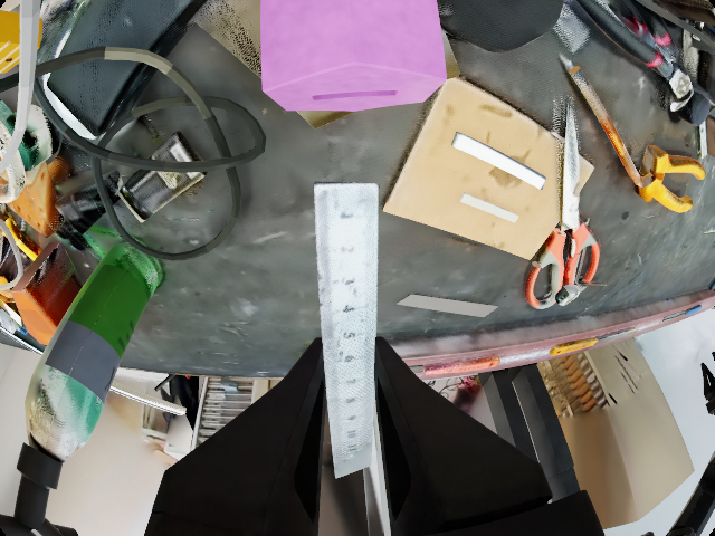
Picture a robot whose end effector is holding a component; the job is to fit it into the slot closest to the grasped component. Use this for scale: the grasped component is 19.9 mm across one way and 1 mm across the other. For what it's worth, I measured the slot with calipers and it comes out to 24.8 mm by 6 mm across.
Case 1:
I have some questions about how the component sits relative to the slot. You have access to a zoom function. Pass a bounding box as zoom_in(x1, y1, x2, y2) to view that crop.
zoom_in(200, 30, 540, 370)
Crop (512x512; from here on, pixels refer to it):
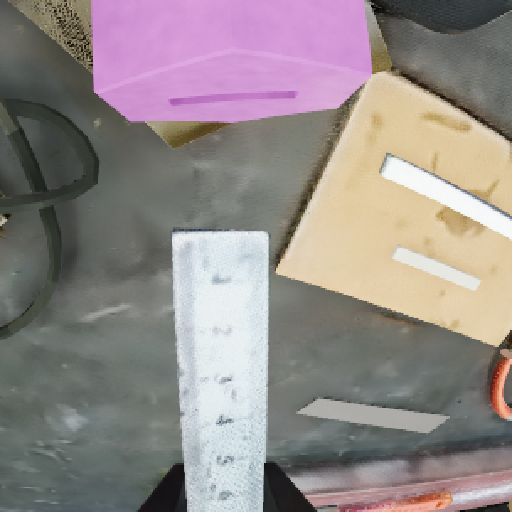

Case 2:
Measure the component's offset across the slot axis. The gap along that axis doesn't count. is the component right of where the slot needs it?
no

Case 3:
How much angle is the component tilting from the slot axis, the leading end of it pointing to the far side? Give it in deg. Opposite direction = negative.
0

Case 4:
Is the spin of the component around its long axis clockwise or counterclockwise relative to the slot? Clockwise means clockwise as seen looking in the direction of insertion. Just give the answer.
clockwise

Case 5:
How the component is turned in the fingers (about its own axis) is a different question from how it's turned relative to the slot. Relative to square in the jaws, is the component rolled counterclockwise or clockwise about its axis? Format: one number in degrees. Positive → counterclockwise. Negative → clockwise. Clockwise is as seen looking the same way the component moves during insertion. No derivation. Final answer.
-14
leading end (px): (221, 226)
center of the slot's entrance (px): (233, 97)
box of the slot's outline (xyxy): [167, 90, 300, 106]
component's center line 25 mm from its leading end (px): (223, 350)
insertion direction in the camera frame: [-0.07, -0.95, -0.31]
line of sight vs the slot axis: 76°
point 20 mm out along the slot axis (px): (240, 196)
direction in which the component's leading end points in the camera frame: [0.00, -0.95, -0.31]
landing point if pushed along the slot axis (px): (212, 98)
